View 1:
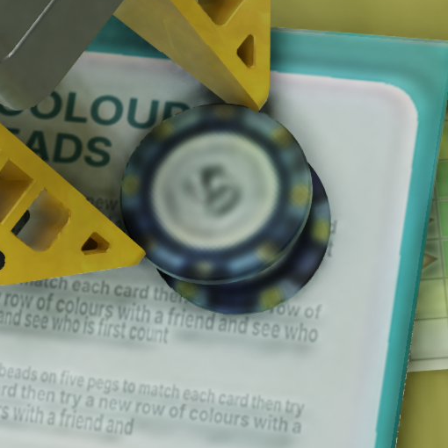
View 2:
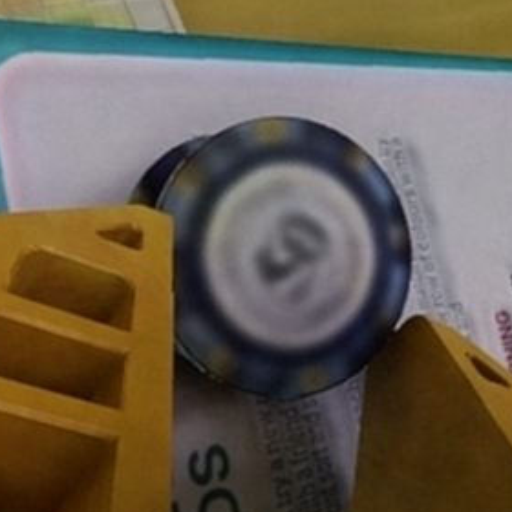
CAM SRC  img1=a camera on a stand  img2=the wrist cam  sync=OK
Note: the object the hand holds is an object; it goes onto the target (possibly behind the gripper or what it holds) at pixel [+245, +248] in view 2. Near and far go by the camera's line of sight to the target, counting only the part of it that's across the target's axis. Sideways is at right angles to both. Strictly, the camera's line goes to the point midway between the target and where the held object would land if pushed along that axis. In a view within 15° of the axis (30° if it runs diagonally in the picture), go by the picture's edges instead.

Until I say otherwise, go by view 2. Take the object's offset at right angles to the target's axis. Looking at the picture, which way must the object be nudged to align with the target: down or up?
Up

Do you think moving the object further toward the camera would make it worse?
Yes

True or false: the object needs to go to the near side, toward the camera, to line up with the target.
False

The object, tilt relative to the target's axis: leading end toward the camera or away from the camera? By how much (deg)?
away, 12°

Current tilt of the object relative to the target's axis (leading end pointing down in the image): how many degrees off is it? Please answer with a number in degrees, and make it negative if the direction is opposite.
-6

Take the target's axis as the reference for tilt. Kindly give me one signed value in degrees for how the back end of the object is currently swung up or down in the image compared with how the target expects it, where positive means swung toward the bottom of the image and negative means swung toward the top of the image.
+6°
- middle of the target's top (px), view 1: (236, 221)
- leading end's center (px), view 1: (216, 195)
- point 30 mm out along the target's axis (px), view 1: (235, 195)
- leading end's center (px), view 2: (284, 256)
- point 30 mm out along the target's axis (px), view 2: (350, 195)
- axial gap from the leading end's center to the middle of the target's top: 14.6 mm
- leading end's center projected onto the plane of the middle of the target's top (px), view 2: (238, 276)
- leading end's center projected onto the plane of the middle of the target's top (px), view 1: (217, 208)

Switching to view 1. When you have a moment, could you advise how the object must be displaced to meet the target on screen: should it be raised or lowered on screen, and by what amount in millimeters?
Lowered, 3.0 mm

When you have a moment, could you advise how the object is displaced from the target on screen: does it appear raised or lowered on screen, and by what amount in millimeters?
Raised, 3.0 mm
